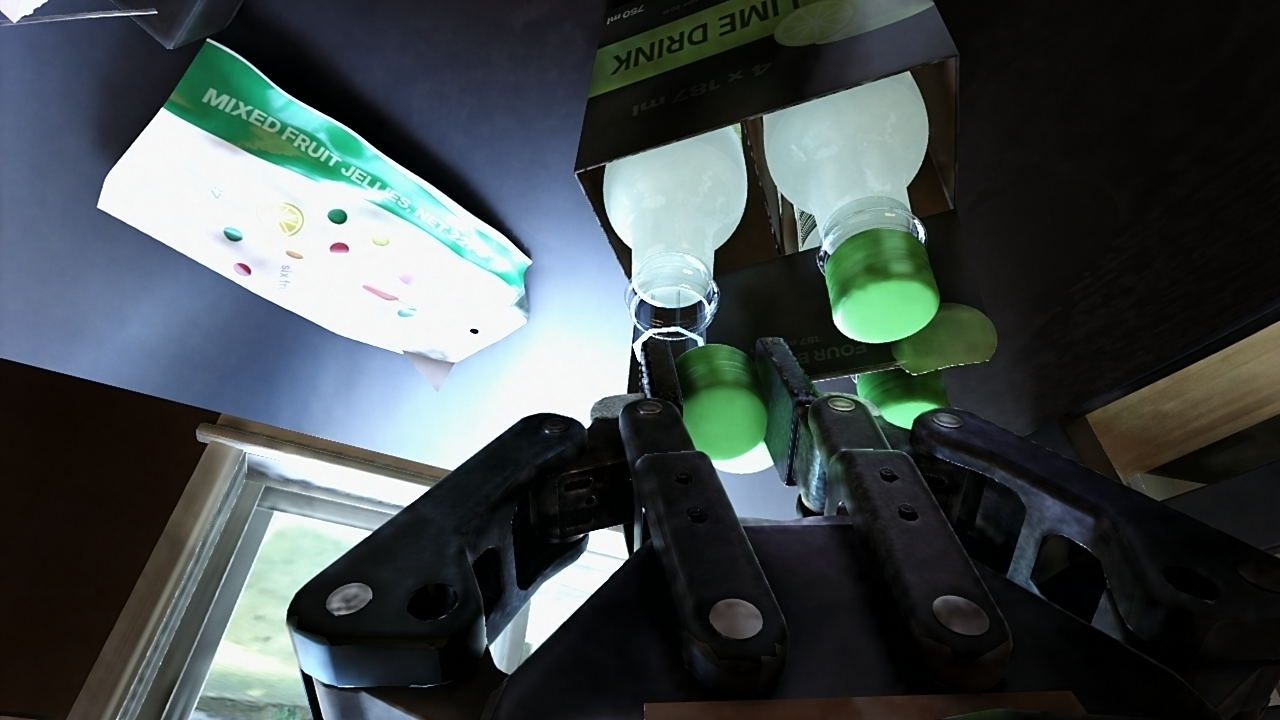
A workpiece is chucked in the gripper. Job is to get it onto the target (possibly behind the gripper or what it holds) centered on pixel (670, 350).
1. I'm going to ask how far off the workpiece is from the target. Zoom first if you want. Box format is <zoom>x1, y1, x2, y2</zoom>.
<zoom>580, 240, 820, 480</zoom>
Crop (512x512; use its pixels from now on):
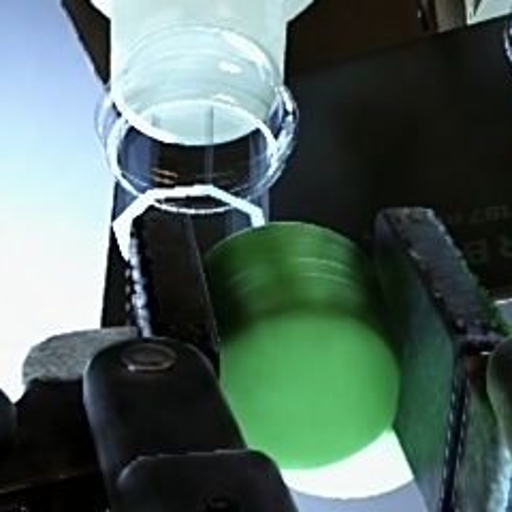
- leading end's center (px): (278, 306)
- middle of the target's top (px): (192, 236)
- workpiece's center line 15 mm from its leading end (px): (296, 378)
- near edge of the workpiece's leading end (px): (275, 217)
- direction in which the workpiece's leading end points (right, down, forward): [-0.05, -0.52, 0.85]
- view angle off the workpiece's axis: 34 degrees
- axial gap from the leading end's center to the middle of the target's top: 12.0 mm
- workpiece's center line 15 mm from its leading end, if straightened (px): (280, 410)
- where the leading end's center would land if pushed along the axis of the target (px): (276, 231)
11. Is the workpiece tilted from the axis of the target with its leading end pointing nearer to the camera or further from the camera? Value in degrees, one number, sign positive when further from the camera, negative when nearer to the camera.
20
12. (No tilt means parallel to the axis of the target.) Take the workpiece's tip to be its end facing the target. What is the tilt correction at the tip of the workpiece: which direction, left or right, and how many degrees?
Right, 6°
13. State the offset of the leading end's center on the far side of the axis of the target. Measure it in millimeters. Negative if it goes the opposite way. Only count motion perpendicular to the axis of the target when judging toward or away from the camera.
-1.0
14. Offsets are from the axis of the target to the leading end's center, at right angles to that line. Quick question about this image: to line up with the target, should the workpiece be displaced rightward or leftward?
It should be displaced leftward.
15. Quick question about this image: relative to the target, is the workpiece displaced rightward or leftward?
It's displaced rightward.
